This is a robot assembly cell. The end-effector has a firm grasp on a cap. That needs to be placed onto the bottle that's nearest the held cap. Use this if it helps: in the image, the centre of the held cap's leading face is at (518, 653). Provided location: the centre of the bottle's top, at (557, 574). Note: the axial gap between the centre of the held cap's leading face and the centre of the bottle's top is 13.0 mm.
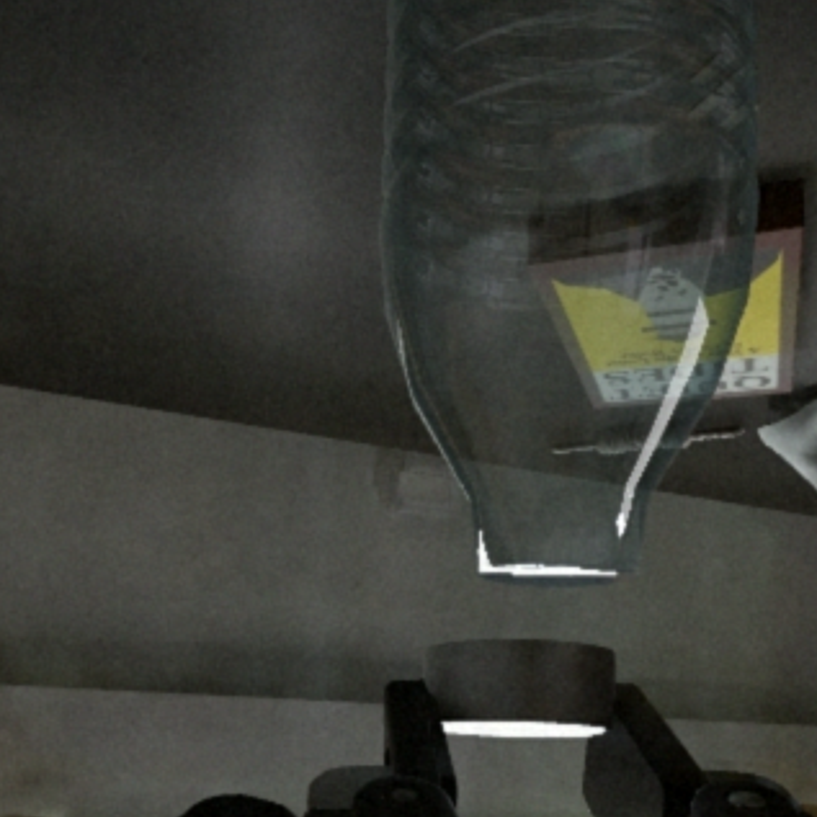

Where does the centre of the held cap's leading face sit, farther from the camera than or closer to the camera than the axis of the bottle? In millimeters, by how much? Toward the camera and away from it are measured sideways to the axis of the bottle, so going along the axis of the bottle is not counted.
Unclear from this view: somewhere between 6 mm closer and 4 mm farther. I'd look again from closer, or from another side.
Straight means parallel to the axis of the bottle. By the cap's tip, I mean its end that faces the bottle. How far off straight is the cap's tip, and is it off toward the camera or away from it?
3°, away from the camera
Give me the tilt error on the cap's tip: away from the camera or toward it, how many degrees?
Away from the camera, 3°
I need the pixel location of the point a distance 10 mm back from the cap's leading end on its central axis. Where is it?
(517, 717)
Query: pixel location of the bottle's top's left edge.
(476, 574)
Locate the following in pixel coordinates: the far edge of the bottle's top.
(555, 587)
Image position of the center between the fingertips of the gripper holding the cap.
(508, 734)
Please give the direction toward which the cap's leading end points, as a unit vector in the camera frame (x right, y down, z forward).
[0.04, -0.98, 0.18]
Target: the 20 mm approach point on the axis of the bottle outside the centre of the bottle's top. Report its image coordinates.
(556, 699)
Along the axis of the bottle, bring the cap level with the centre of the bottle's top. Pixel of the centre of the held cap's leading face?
(519, 572)
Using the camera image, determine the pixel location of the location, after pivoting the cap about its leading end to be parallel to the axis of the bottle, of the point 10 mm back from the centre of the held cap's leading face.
(517, 717)
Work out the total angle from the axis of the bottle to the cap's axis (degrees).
3°
